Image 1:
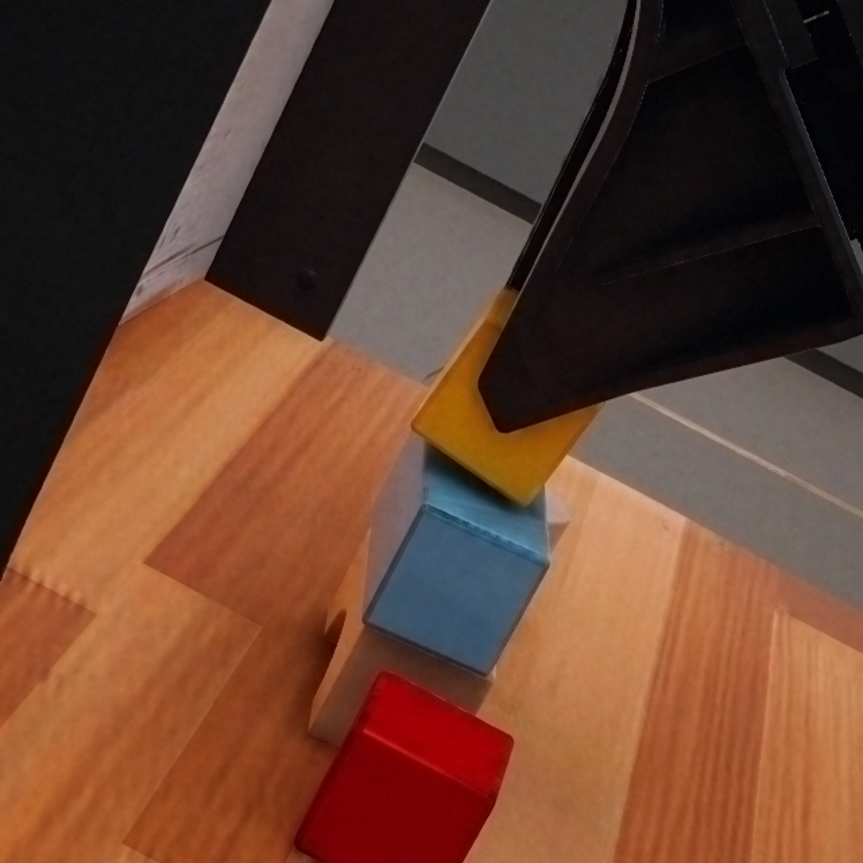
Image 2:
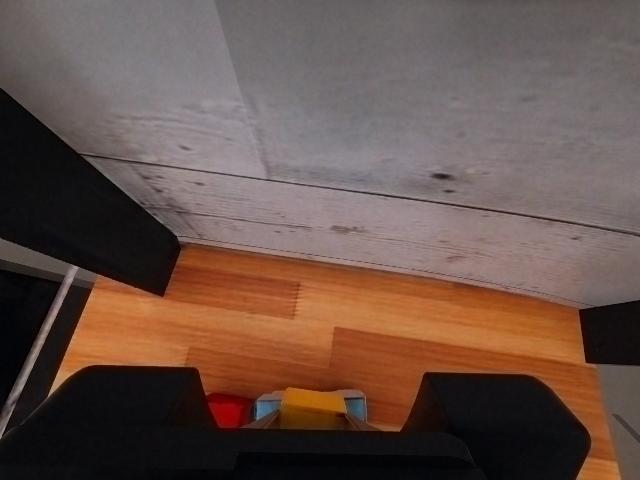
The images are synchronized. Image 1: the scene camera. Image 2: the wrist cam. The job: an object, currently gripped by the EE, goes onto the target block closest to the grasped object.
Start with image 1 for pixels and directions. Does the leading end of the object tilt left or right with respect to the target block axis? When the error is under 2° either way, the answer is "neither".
Left

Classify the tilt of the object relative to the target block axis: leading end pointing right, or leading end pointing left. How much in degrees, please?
8.2° left

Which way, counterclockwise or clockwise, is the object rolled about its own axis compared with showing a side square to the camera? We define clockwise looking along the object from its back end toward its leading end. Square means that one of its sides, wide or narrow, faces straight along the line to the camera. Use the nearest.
Counterclockwise

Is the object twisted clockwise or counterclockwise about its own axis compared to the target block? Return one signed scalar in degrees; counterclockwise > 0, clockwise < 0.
-9.1

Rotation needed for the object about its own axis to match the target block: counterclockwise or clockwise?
Counterclockwise
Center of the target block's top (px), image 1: (487, 476)
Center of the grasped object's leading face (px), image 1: (475, 448)
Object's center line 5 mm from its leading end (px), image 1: (489, 429)
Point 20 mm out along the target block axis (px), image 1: (529, 395)
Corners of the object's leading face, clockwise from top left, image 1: (429, 388), (540, 466), (524, 511), (406, 428)
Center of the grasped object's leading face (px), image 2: (311, 420)
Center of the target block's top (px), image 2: (310, 429)
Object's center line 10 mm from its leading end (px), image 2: (310, 428)
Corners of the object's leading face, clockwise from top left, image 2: (287, 386), (343, 394), (336, 456), (278, 447)
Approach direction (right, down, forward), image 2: [-0.02, 0.34, 0.94]
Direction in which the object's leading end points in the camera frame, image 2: [0.00, 0.20, 0.98]
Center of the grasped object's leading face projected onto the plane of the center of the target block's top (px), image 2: (311, 418)
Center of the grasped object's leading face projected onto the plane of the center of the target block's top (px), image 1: (466, 465)
